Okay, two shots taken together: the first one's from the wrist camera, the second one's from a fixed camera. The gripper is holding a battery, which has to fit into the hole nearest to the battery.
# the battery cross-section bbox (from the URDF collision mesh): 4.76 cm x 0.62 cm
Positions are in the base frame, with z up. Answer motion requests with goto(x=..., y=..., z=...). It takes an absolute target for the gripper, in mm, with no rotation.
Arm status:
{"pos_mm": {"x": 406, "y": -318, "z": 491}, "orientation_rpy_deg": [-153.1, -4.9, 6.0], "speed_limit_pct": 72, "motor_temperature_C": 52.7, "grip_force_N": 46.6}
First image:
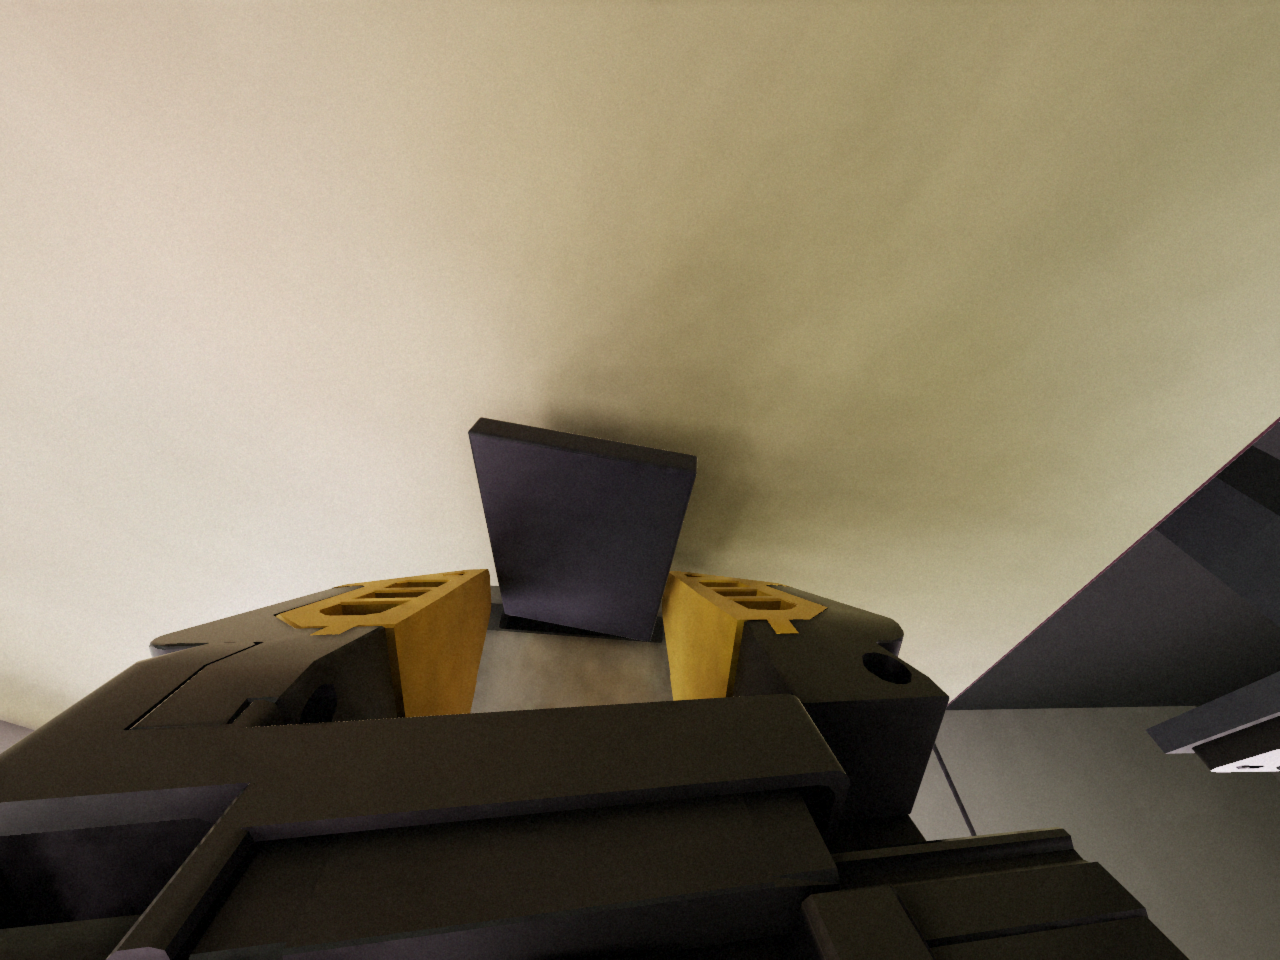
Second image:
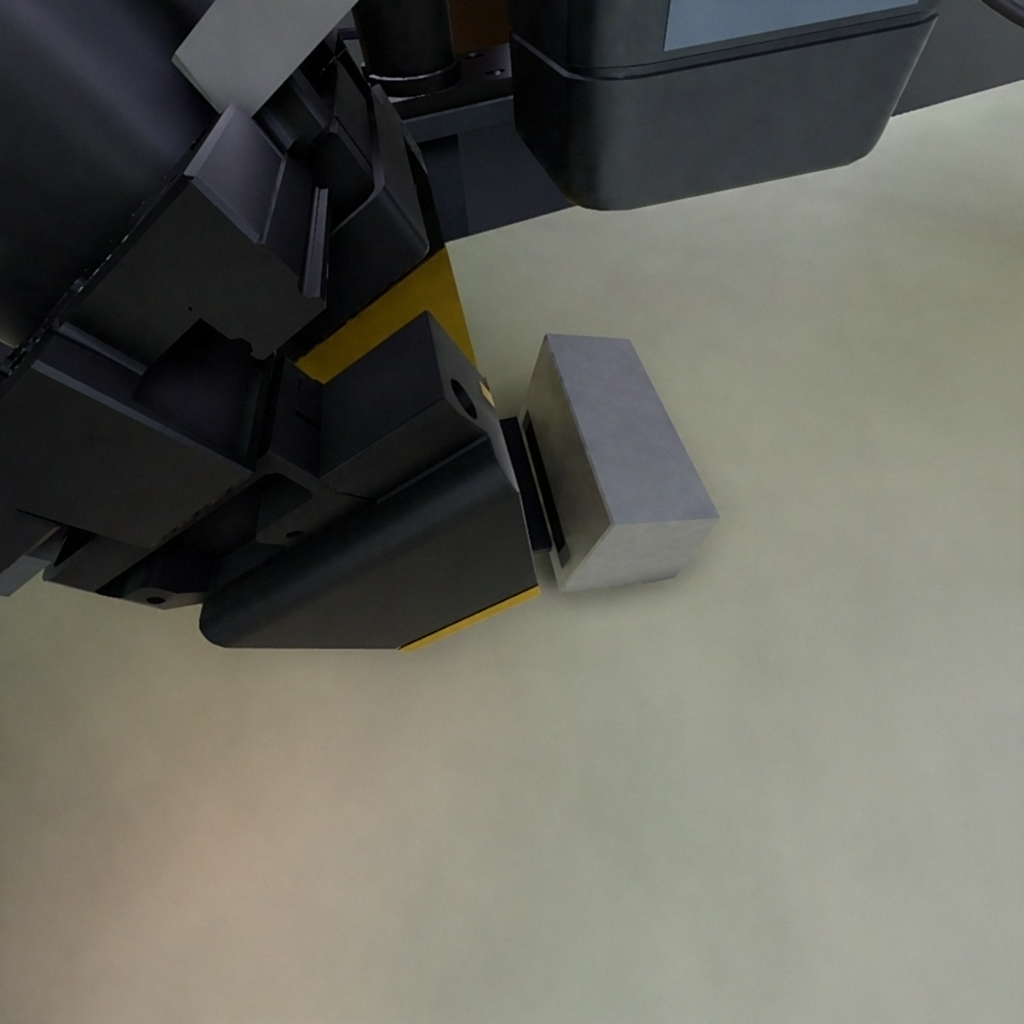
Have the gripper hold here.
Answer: goto(x=406, y=-318, z=491)
